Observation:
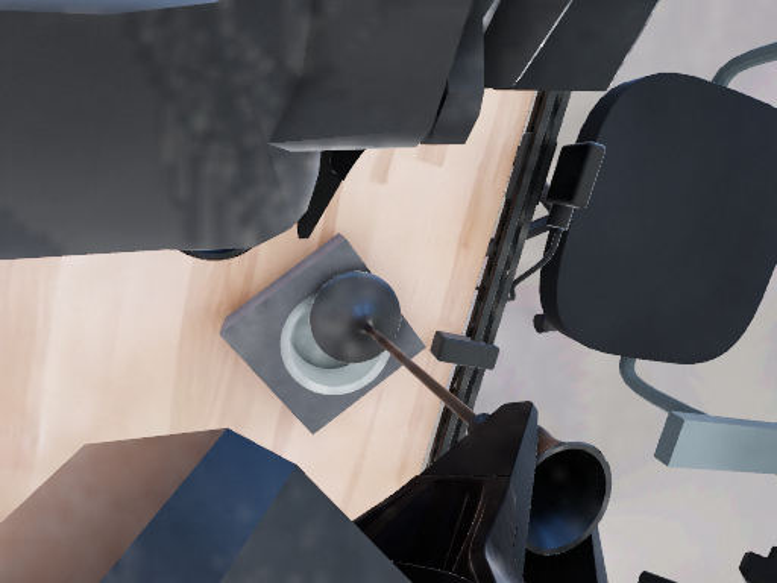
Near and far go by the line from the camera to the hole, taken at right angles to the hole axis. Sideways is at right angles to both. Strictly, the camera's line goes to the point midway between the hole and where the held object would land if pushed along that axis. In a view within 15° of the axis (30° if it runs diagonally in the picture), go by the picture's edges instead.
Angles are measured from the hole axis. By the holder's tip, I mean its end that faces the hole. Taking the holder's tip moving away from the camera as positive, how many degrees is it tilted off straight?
2°
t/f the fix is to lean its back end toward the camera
false
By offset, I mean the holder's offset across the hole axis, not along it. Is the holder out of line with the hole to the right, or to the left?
right
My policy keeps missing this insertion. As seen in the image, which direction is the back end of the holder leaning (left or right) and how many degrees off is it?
Right, 6 degrees
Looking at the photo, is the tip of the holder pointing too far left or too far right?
It's pointing too far left.
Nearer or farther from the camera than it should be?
nearer
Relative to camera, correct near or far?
Far
